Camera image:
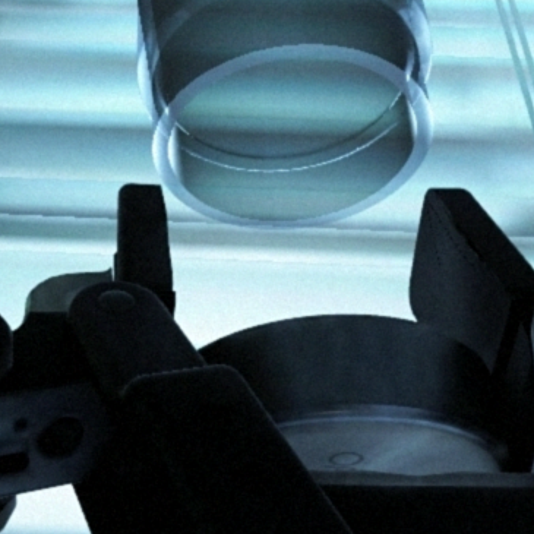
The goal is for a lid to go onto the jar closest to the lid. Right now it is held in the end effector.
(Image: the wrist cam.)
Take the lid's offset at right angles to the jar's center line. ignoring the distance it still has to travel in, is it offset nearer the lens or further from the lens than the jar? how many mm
further from the lens, 19 mm
